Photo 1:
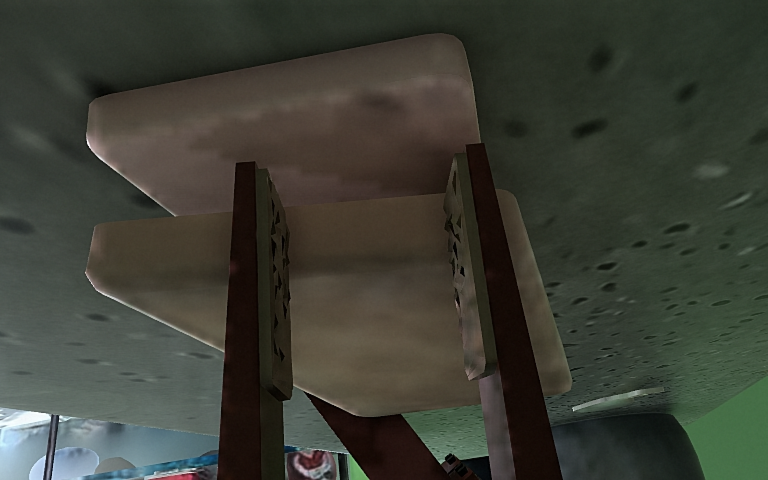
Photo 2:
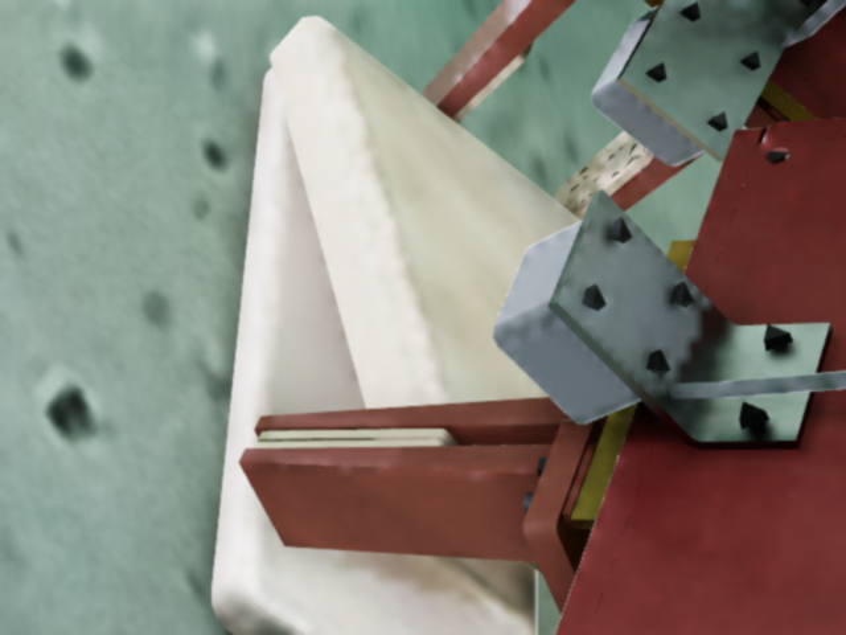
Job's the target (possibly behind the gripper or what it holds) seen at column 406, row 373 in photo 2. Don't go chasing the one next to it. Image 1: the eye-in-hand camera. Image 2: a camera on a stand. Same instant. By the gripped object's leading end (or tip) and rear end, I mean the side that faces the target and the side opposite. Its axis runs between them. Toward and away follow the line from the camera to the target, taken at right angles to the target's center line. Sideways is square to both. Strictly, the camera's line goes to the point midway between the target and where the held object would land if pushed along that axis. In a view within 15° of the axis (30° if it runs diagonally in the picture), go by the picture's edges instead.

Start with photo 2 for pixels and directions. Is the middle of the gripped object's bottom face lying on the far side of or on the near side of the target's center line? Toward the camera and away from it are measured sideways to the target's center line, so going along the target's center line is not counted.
far side
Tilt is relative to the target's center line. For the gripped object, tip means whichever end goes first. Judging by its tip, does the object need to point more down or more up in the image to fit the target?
up
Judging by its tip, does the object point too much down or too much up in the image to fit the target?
down
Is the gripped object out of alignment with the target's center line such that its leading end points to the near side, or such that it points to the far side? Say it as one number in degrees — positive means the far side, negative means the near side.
-6.9
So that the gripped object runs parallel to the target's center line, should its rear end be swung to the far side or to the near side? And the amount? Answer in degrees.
near side, 6.9°
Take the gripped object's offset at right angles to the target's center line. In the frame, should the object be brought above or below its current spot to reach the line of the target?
Above
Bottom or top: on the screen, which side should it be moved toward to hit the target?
top
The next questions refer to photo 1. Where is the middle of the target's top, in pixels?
[369, 259]
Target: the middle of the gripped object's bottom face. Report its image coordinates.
[390, 307]
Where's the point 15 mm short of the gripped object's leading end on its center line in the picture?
[395, 355]
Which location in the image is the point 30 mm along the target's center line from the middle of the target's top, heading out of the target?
[381, 355]
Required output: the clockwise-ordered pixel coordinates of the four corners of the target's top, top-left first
[79, 147], [468, 51], [504, 311], [331, 342]
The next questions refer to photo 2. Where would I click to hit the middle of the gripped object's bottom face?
[469, 343]
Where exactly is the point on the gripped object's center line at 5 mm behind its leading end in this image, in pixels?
[484, 328]
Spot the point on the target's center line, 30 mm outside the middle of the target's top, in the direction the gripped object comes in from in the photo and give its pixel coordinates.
[496, 297]
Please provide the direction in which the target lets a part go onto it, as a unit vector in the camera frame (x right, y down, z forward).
[-0.63, 0.54, 0.57]
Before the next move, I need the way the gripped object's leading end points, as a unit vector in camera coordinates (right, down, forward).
[-0.62, 0.63, 0.46]
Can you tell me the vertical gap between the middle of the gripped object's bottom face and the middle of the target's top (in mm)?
16.1 mm
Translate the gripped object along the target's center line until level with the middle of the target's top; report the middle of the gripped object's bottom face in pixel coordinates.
[422, 383]
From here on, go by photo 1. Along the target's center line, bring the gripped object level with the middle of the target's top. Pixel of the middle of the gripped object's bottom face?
[383, 257]
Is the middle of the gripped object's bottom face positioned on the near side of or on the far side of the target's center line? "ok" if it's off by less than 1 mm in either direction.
ok
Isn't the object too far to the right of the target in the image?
Yes
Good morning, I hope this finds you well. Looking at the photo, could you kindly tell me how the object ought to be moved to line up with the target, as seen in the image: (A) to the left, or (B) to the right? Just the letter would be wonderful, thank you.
A
